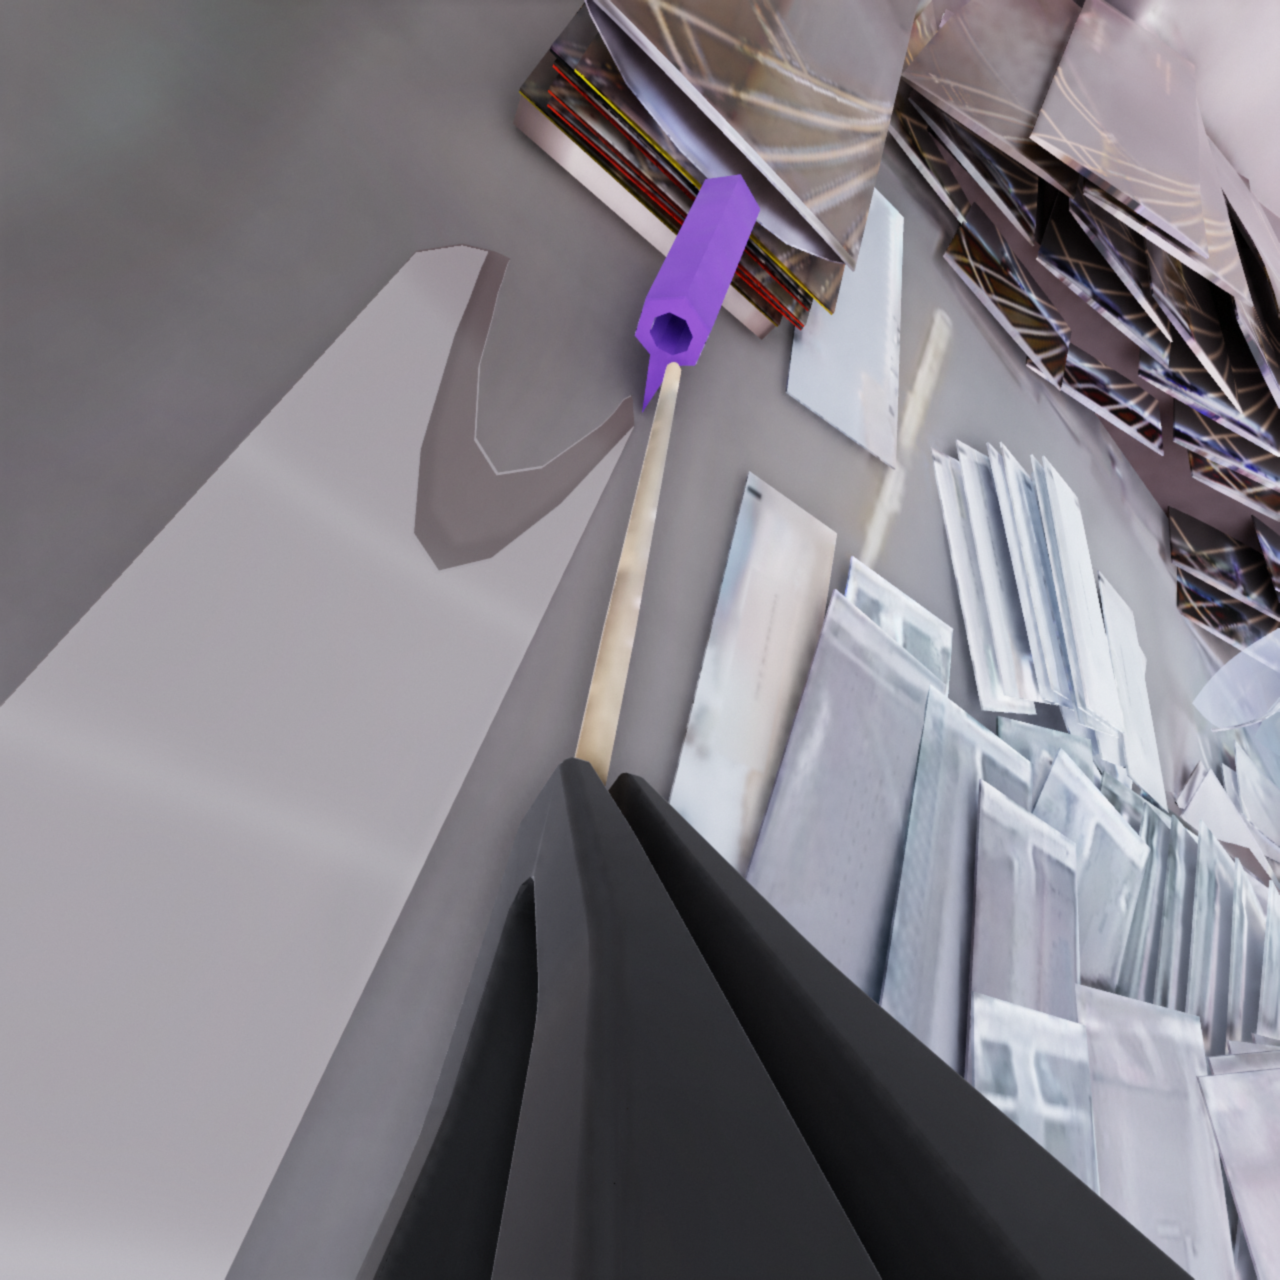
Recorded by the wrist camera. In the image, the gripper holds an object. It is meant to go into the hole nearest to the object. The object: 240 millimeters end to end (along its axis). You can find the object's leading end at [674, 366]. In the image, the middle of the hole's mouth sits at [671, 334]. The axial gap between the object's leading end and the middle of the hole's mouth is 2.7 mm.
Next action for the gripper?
Swing the object's tail end 7.9° to the left and 2.7° further from the camera, pivoting on its leading end. Shift the object 3.1 mm to the left and 3.9 mm nearer to the camera. Then guide it straight in.
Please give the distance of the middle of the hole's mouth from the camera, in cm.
12.2 cm
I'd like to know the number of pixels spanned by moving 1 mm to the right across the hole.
5.2
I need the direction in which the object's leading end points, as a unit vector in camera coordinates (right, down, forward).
[0.17, -0.90, 0.41]
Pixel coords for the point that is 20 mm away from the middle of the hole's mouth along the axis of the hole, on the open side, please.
[639, 404]
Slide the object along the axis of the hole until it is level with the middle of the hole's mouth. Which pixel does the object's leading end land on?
[677, 357]
